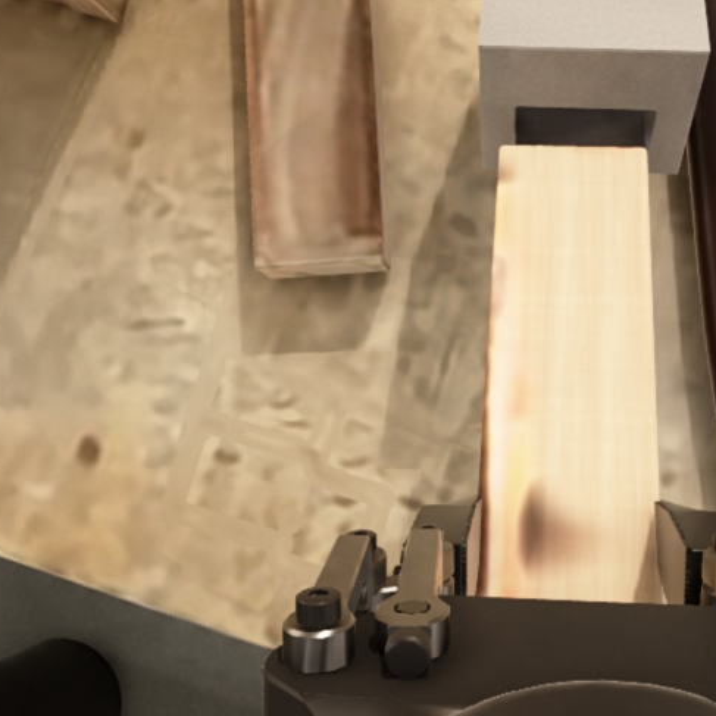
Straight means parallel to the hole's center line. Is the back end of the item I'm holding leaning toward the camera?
No.
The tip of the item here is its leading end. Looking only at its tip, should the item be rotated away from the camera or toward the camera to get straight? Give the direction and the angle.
Away from the camera, 3°
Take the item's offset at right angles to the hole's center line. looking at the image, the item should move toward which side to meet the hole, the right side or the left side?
the right side
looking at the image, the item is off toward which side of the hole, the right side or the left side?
the left side
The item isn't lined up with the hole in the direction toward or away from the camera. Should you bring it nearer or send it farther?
Farther
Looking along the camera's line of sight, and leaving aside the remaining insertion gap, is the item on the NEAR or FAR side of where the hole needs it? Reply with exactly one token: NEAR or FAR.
NEAR
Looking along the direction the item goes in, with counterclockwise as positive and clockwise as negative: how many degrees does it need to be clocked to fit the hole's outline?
-2°
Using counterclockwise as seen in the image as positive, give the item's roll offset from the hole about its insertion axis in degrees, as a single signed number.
2
